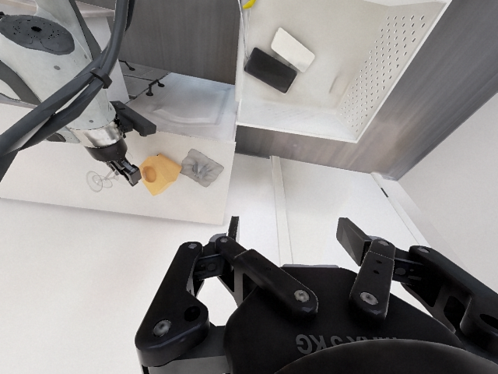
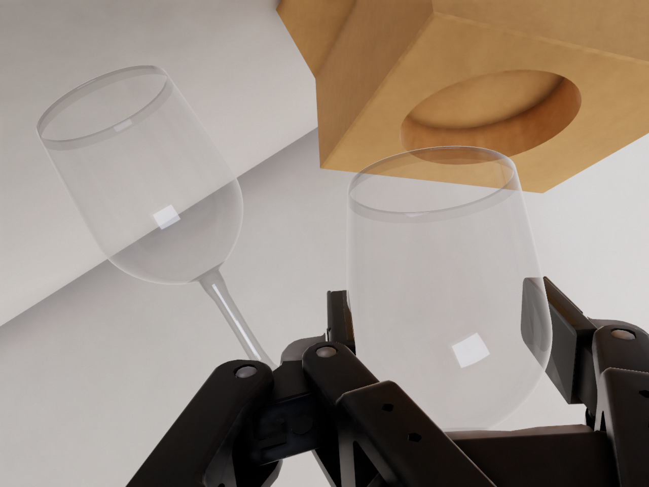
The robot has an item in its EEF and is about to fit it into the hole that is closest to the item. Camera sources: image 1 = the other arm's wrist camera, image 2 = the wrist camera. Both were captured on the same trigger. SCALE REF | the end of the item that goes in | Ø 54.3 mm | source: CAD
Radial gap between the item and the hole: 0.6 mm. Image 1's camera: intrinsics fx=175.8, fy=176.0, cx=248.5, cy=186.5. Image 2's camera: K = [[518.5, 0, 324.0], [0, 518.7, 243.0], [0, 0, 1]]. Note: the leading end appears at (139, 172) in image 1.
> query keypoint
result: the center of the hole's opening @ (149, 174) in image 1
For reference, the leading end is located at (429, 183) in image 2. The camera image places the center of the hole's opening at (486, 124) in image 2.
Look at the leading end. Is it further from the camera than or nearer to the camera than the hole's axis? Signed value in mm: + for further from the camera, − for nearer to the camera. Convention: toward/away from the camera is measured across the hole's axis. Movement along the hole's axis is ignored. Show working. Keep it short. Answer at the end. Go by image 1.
Image 1: leading end at (139, 172), hole at (149, 174)
Image 2: leading end at (429, 183), hole at (486, 124)
Let g be the gap along the axis, d the offset away from image 1's camera, and s the offset downward in image 1
s ≈ -10.4 mm
In image 1 it looks 24.5 mm out along the axis: 0.72 g + 0.69 d + 0.01 s = 24.5
In image 2 it looks -19.8 mm across the axis (right is positive): -0.92 d + 0.39 s = -19.8
Solving: g = 17.8 mm, d = 17.1 mm
Final answer: +17.1

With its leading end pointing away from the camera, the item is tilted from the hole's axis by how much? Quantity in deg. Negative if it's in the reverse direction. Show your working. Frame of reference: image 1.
If it were straight, the item would be seen about 48° from end-on
It's seen about 50° from end-on
Its back end leans 50 - 48 = 2° further from the camera, so its leading end points nearer to the camera
Final answer: -2

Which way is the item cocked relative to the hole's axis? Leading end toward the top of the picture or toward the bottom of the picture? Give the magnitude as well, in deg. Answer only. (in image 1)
1° up
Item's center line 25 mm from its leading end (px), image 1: (132, 174)
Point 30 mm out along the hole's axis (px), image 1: (141, 175)
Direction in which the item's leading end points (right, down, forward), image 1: [0.29, -0.24, 0.93]
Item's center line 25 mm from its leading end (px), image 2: (437, 259)
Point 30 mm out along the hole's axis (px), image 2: (501, 211)
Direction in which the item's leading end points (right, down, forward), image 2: [-0.05, -0.96, 0.29]
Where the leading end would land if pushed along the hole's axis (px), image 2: (423, 134)
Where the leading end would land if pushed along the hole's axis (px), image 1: (144, 171)
